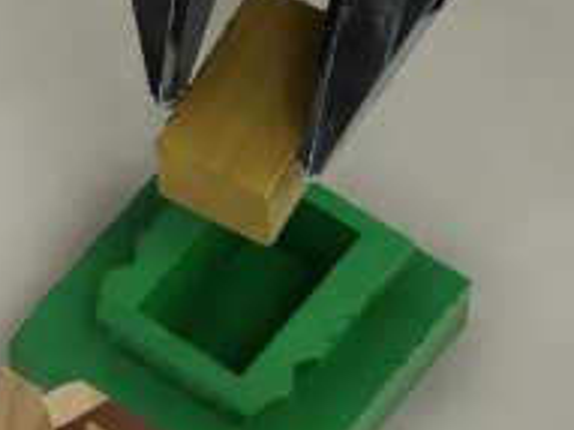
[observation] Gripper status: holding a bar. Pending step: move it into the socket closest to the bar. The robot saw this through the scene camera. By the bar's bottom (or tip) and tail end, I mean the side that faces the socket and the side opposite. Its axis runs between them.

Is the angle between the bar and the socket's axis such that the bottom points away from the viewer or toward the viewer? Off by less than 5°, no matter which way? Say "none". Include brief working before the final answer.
If it were straight, the bar would be seen about 34° from end-on
It's seen about 27° from end-on
Its tail end leans 34 - 27 = 7° toward the viewer, so its bottom points away from the viewer
Answer: away
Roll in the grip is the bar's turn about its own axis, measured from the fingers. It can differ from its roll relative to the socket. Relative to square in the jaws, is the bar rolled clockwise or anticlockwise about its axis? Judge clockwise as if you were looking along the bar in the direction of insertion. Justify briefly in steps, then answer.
Across its bottom, its midline runs from (208, 112) to (321, 166)
Square in the fingers, that would run from (204, 119) to (325, 158)
So it's rolled about 8° clockwise
Answer: clockwise
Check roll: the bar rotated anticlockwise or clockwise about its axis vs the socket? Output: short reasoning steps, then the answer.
Across its bottom, its midline runs from (208, 112) to (321, 166)
Matched to the socket, that would run from (212, 106) to (317, 172)
So it's rolled about 7° anticlockwise
Answer: anticlockwise
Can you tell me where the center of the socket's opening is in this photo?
(248, 271)
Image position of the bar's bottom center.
(264, 139)
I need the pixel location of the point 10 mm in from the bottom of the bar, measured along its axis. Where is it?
(262, 102)
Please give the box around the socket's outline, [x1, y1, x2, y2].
[132, 167, 363, 378]
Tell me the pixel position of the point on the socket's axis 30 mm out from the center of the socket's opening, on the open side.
(251, 146)
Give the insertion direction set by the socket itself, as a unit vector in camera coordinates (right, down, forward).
[0.07, 0.47, 0.88]
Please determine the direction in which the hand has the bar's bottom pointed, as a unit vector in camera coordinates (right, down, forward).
[0.12, 0.35, 0.93]
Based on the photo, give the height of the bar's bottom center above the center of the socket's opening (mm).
32.4 mm
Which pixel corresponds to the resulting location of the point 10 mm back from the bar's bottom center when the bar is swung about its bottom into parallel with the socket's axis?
(265, 93)
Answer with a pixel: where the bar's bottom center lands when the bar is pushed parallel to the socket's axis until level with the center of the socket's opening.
(260, 274)
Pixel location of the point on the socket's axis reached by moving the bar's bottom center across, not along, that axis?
(251, 135)
